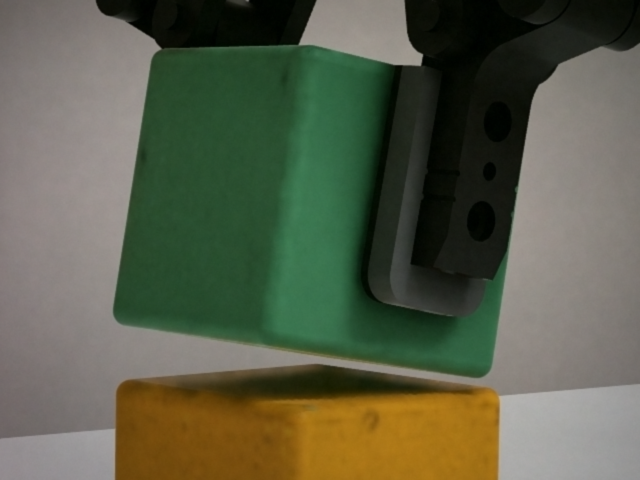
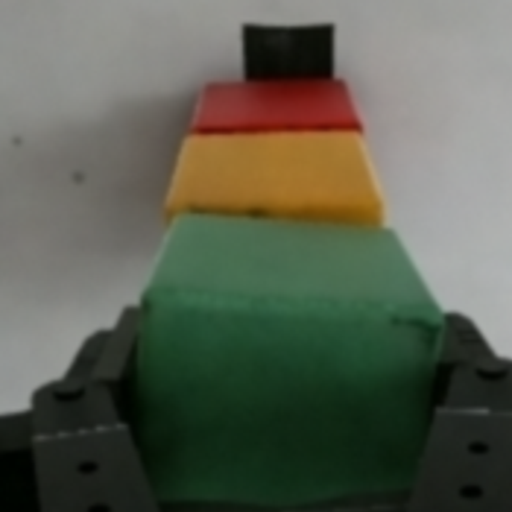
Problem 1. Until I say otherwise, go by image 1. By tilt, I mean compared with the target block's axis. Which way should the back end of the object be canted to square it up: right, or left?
It should be canted left.
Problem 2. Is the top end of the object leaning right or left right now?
Right
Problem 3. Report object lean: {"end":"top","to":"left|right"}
{"end":"top","to":"right"}
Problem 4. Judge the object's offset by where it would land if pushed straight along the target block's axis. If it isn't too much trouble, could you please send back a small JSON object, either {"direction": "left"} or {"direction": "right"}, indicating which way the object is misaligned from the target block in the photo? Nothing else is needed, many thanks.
{"direction": "left"}
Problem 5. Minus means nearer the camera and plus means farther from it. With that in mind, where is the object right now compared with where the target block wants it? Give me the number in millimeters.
-1.4 mm
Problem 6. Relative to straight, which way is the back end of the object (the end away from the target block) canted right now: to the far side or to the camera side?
Far side
